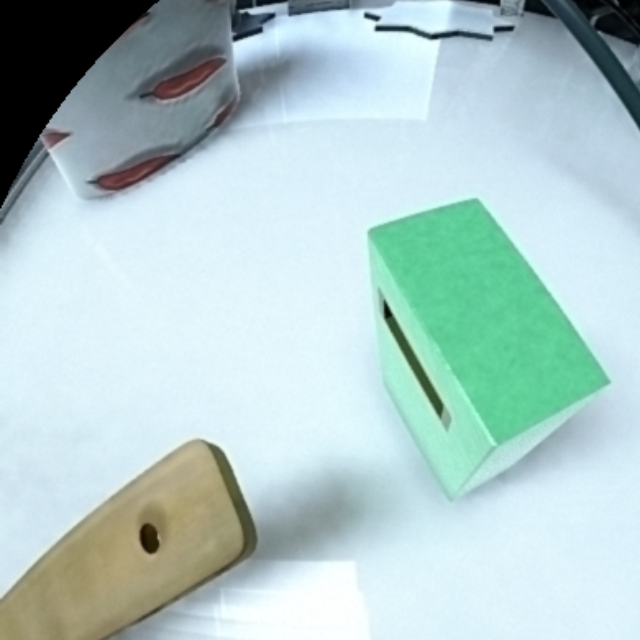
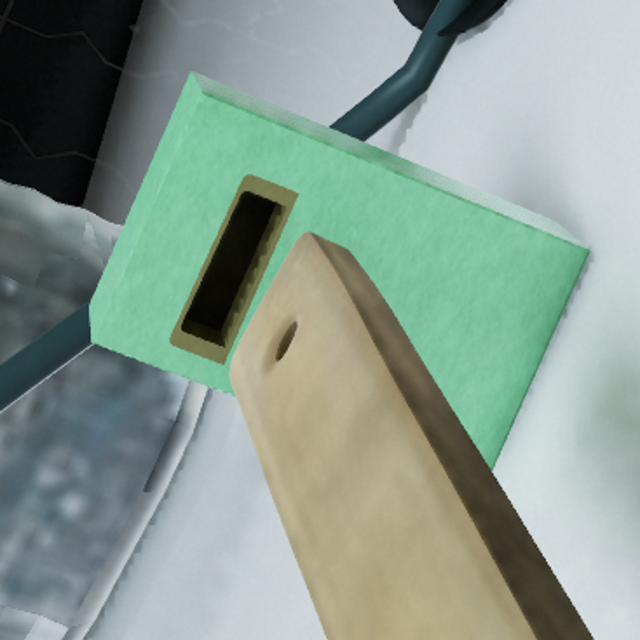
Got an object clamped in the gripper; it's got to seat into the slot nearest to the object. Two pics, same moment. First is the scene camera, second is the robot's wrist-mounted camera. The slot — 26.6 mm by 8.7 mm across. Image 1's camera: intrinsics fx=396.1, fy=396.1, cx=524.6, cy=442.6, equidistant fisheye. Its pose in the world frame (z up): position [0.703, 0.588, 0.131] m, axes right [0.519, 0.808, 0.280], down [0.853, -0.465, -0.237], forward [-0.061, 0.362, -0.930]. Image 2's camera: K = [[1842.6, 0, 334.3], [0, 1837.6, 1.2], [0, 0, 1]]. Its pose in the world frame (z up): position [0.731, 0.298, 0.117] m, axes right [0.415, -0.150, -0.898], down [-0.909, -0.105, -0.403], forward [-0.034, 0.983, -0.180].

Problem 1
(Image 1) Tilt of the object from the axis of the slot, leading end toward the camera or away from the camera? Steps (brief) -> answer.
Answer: If it were straight, the object would be seen about 109° from end-on
It's seen about 111° from end-on
Its tail end leans 111 - 109 = 2° away from the camera, so its leading end points toward the camera
Final answer: toward
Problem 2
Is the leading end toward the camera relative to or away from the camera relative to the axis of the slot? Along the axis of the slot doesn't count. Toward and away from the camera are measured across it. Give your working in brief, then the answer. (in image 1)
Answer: Image 1: leading end at (233, 488), slot at (410, 357)
Image 2: leading end at (282, 304), slot at (233, 268)
Let g be the gap along the axis, d the offset away from image 1's camera, and s the offset downward in image 1
s ≈ 6.0 mm
In image 1 it looks 41.9 mm out along the axis: 0.98 g + 0.21 d - 0.01 s = 41.9
In image 2 it looks 7.5 mm out along the axis: 0.26 g + 0.88 d - 0.39 s = 7.5
Solving: g = 43.2 mm, d = -1.6 mm
Final answer: toward
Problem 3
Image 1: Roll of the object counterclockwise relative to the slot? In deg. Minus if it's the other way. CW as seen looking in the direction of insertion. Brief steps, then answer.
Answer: Across its leading end, its midline runs from (215, 439) to (256, 539)
Matched to the slot, that would run from (217, 440) to (255, 539)
So it's rolled about 4° clockwise
Final answer: -4
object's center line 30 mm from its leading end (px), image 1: (134, 552)
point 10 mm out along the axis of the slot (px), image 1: (366, 378)
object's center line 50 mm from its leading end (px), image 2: (340, 425)
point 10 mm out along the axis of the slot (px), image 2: (239, 283)
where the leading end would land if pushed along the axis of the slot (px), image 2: (251, 236)
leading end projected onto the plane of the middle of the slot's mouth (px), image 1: (424, 384)
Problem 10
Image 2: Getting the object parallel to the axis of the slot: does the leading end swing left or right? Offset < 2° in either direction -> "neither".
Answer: neither
